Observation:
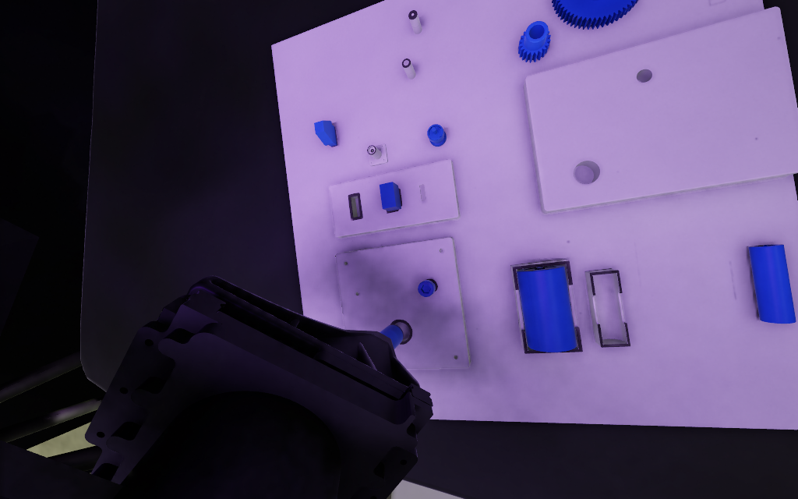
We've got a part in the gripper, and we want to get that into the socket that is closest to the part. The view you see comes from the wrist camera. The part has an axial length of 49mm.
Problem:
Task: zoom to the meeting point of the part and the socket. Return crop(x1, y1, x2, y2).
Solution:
crop(350, 250, 450, 350)
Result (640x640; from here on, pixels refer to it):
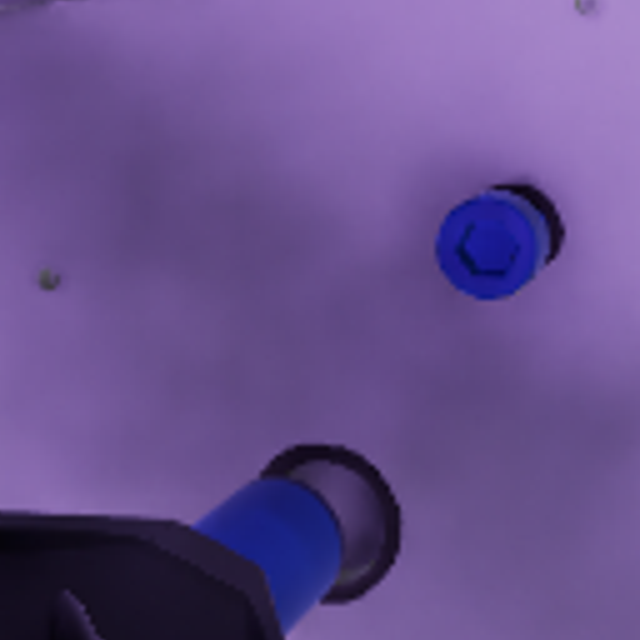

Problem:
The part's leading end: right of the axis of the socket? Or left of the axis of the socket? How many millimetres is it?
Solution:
Right, 4 mm

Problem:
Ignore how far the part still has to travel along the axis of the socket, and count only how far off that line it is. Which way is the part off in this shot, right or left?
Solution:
It's off to the right.

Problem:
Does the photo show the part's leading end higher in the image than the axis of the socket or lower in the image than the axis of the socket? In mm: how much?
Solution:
Higher, 7 mm

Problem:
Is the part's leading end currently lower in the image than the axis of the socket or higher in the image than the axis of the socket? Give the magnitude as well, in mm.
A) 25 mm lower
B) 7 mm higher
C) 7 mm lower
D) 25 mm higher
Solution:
B

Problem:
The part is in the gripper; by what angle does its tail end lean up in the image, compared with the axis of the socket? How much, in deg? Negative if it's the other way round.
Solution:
-1

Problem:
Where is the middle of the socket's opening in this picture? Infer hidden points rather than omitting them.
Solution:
(325, 523)

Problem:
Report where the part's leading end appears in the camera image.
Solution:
(282, 541)

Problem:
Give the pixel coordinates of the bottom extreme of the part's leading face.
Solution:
(282, 607)

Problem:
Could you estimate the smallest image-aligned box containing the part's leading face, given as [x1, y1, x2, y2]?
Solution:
[219, 474, 345, 607]

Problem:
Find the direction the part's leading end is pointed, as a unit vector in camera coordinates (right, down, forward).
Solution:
[0.31, -0.02, 0.95]

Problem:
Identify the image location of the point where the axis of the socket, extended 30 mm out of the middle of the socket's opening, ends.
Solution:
(255, 588)

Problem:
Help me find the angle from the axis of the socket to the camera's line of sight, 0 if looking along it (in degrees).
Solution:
23°

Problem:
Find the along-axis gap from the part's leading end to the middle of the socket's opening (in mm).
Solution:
33 mm

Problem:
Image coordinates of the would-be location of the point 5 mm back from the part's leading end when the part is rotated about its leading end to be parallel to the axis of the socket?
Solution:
(269, 552)

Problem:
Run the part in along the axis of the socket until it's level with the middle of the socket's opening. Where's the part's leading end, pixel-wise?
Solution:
(355, 474)
